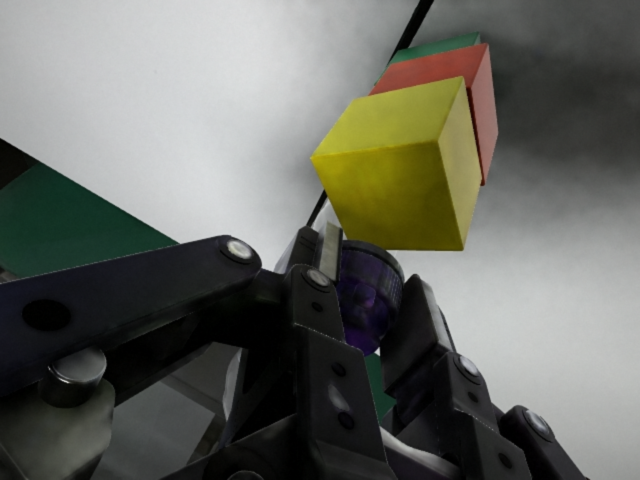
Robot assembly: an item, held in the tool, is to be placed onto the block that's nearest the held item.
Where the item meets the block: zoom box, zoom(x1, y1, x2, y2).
zoom(280, 100, 550, 370)
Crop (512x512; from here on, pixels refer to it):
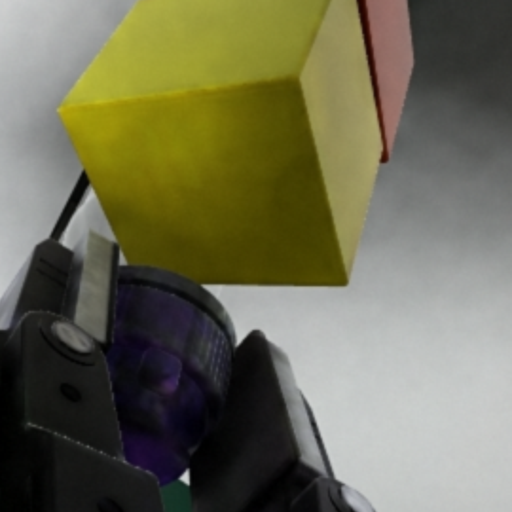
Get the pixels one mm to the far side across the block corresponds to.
3.6
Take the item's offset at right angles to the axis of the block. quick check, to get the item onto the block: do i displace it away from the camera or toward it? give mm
toward the camera, 6 mm
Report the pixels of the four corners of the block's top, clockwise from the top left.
(53, 109), (298, 75), (349, 289), (134, 286)
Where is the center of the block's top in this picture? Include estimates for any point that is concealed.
(202, 199)
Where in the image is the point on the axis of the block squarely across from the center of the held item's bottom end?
(151, 307)
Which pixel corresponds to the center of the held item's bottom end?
(148, 329)
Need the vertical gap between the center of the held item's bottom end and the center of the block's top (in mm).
31 mm
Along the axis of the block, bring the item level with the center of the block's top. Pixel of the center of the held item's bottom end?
(198, 221)
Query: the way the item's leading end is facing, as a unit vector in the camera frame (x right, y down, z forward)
[0.27, -0.65, 0.71]
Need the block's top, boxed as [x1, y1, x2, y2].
[53, 75, 349, 289]
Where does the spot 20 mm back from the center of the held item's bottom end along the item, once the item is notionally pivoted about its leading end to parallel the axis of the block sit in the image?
(108, 415)
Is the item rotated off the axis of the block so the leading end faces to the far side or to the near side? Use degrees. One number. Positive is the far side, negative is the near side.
7
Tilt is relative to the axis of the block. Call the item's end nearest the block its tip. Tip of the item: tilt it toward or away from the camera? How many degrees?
Toward, 7°
